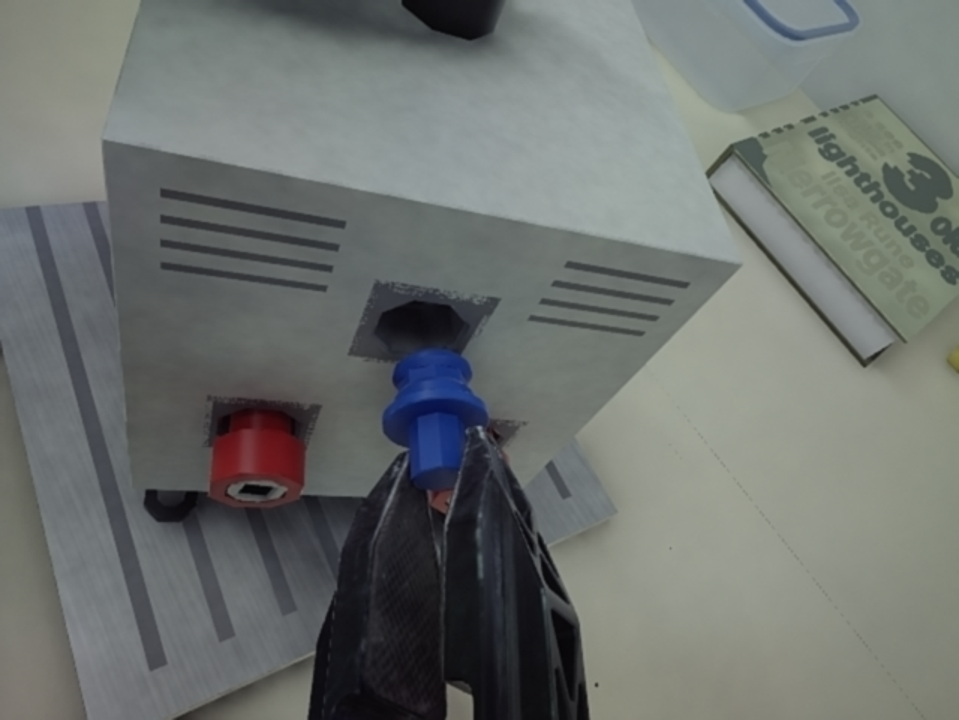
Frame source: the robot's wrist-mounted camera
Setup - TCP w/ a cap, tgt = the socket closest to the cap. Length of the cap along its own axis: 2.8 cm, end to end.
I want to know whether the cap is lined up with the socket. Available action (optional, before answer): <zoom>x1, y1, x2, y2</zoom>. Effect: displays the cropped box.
<zoom>270, 230, 580, 540</zoom>
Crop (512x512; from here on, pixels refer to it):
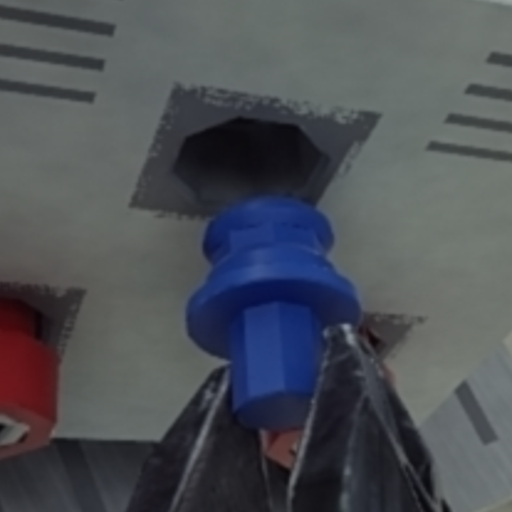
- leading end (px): [267, 226]
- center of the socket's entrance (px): [246, 166]
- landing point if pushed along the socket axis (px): [265, 202]
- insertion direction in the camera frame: [-0.11, -0.83, 0.55]
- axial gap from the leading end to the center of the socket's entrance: 3.9 mm
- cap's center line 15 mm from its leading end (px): [274, 321]
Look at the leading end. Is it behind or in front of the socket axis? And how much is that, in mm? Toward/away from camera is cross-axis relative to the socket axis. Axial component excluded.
8.9 mm behind
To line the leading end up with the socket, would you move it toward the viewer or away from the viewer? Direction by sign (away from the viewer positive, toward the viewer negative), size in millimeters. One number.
-8.9
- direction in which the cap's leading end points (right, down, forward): [-0.10, -0.82, 0.56]
